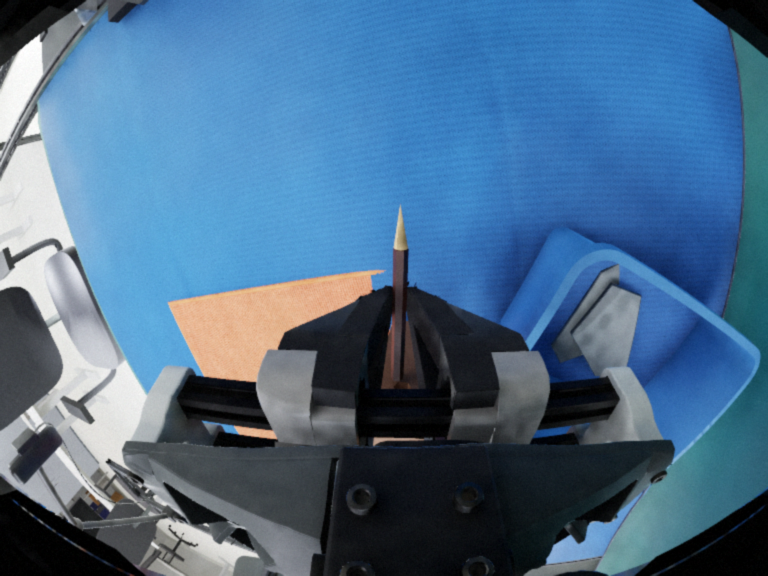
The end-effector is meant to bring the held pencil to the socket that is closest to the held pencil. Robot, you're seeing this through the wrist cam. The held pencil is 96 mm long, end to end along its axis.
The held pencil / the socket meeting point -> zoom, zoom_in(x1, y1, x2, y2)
zoom_in(340, 320, 440, 420)
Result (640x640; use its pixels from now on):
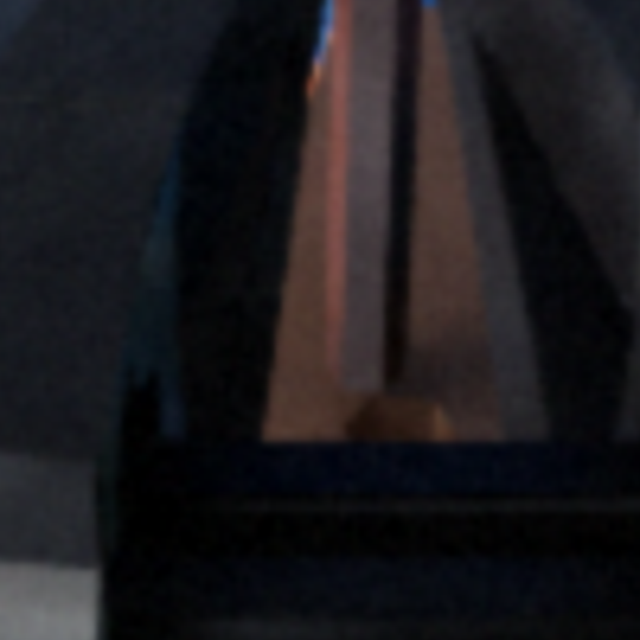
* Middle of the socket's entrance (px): (399, 433)
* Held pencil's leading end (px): (365, 371)
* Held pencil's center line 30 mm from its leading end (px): (376, 90)
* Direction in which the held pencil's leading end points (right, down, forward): [-0.01, 0.89, 0.45]
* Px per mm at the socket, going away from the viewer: 7.8
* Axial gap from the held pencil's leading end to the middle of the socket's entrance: 2.3 mm
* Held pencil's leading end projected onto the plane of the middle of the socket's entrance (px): (364, 390)

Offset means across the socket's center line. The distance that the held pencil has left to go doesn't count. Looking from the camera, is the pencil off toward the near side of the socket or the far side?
Far side

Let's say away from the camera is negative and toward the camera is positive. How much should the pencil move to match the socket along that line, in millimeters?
+5.3 mm
